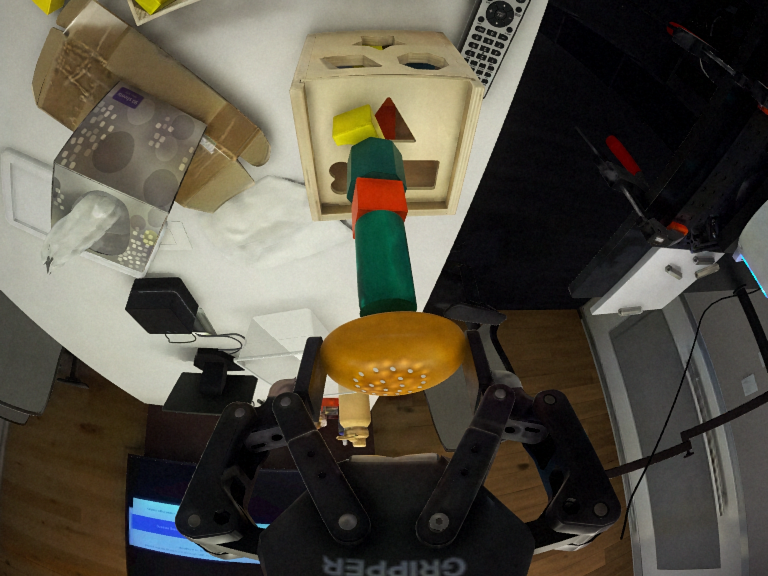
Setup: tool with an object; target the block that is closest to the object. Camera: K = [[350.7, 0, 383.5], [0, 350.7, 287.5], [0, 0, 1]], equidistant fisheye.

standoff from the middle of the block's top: 0.020 m
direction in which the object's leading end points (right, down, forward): [-0.07, -0.80, 0.60]
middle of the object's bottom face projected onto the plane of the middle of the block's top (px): (389, 313)
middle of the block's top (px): (388, 313)
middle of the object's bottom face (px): (392, 348)
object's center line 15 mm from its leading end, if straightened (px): (395, 377)
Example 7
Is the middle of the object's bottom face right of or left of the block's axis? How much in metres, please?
0.000 m
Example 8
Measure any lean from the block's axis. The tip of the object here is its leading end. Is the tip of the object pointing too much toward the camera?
No
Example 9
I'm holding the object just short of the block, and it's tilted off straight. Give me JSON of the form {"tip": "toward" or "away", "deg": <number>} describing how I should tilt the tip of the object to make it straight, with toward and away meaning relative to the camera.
{"tip": "toward", "deg": 5}
